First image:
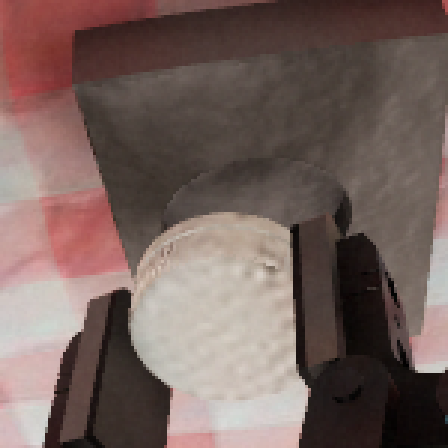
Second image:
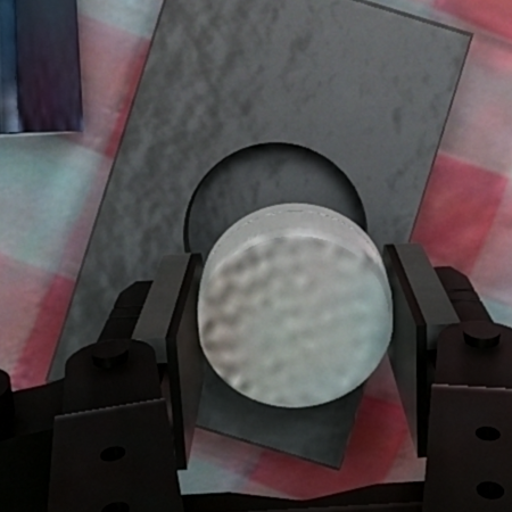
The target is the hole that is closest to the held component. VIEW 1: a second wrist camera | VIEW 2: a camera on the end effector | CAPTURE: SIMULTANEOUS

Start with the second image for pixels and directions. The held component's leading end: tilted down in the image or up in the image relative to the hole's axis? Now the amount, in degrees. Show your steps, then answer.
Leading end at [294, 290]
10 mm back along its center line: [295, 314]
If it were straight, that would be at [293, 299]
The difference has a component of 15.4 px down in the image
At about 5.55 px/mm, that's 15.4 / 5.55 = 2.8 mm
Its tail end leans asin(2.8 / 10) = 16° that way, so its leading end points up in the image
Final answer: up, 16 deg
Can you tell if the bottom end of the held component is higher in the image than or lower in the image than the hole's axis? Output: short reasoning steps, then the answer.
Leading end at [294, 290], hole at [275, 234]
Gap along the axis ≈ 20.1 mm
Pushed straight in, it lands at [295, 274]
Its miss has a component of 40.3 px down in the image
Scale that way ≈ 4.62 px/mm
Offset = 40.3 / 4.62 = 8.7 mm
Final answer: lower
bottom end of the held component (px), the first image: [230, 289]
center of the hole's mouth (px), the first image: [256, 225]
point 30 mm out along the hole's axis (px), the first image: [275, 348]
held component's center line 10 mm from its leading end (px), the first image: [228, 325]
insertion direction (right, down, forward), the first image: [-0.12, -0.82, 0.57]
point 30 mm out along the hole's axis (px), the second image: [270, 251]
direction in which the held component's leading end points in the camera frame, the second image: [-0.04, -0.27, 0.96]
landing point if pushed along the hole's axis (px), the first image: [221, 208]
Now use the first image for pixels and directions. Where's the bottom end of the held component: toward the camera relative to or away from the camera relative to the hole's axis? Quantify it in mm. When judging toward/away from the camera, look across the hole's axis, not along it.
toward, 7.0 mm
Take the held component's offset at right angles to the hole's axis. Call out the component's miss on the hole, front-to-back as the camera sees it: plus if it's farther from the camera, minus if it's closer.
-7.0 mm
